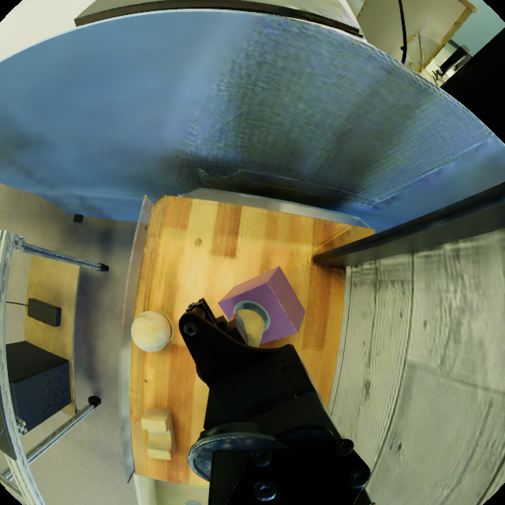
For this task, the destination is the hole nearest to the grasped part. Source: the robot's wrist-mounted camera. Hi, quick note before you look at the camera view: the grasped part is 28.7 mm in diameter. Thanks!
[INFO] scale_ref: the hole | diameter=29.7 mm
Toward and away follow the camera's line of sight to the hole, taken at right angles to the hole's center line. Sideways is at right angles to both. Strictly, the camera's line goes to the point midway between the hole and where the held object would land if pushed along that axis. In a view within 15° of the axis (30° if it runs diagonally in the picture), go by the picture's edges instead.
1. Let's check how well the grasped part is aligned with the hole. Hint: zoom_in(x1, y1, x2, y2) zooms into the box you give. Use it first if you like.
zoom_in(200, 270, 300, 370)
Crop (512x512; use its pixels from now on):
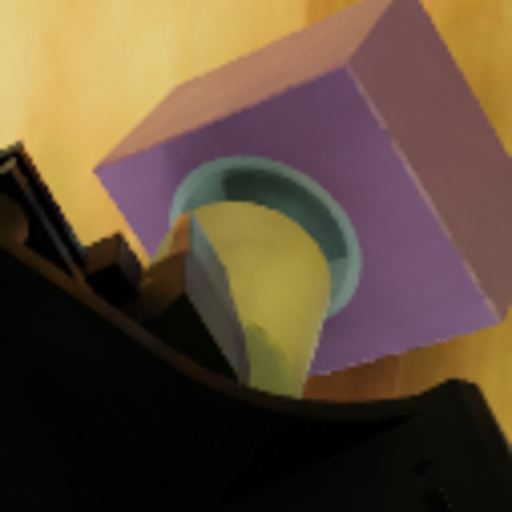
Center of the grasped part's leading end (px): (243, 278)
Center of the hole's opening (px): (263, 244)
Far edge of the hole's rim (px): (226, 297)
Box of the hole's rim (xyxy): [182, 167, 348, 317]
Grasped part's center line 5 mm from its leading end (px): (236, 295)
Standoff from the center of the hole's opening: 7.1 mm
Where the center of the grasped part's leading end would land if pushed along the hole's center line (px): (259, 255)
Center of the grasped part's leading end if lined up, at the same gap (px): (246, 268)
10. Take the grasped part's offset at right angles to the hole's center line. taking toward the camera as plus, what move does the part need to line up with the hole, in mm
+2.3 mm
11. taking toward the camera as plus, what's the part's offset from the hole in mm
-2.3 mm
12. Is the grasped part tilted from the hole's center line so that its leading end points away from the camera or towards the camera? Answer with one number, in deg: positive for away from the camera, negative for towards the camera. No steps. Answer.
9
